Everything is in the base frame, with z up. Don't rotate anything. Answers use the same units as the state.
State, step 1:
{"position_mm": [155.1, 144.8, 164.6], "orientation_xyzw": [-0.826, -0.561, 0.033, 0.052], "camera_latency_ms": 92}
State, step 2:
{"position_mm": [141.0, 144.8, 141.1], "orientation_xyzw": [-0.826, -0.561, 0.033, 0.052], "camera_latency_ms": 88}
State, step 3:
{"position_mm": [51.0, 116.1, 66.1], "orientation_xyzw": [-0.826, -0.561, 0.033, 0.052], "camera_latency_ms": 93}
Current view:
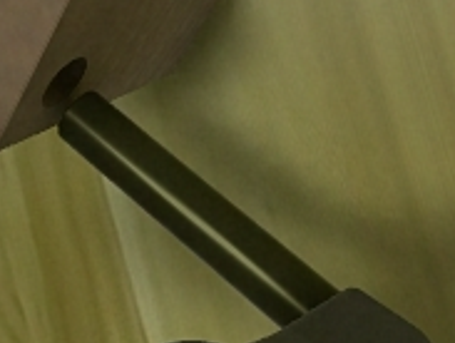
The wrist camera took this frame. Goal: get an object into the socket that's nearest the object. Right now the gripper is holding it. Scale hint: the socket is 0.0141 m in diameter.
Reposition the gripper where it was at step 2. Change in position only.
[90.0, 28.7, 75.0]
